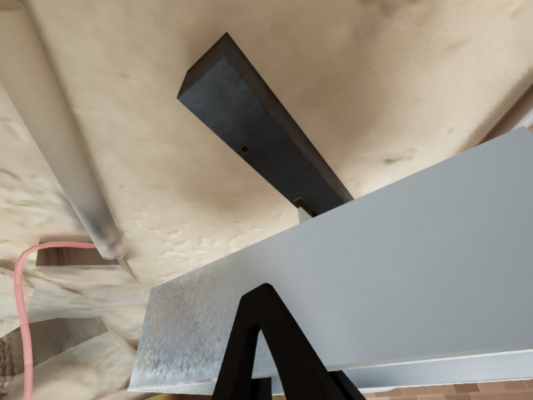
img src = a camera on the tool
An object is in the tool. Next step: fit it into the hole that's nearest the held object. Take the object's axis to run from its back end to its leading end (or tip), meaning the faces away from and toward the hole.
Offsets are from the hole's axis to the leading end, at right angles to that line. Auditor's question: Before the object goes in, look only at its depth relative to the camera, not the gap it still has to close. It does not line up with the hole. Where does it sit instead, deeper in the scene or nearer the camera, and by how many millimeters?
Deeper in the scene, 4.3 mm
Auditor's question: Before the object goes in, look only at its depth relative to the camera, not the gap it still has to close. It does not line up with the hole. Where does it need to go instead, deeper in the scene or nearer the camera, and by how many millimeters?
Nearer the camera, 4.3 mm
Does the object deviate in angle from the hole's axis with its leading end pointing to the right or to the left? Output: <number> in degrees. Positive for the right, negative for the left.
1
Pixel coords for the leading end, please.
(308, 215)
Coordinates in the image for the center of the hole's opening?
(307, 209)
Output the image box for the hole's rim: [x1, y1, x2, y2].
[294, 198, 319, 219]
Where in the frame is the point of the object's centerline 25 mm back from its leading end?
(313, 247)
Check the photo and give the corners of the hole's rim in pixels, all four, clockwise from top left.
(294, 201), (300, 198), (319, 216), (314, 219)
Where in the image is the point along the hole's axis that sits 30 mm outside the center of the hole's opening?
(315, 247)
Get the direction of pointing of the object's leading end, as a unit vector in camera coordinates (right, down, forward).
[-0.03, -0.76, 0.65]
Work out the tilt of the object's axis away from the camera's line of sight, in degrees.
54
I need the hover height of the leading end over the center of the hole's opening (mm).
2.3
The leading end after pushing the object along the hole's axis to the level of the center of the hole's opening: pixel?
(307, 213)
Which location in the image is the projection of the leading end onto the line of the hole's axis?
(308, 212)
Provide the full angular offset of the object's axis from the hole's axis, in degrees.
1
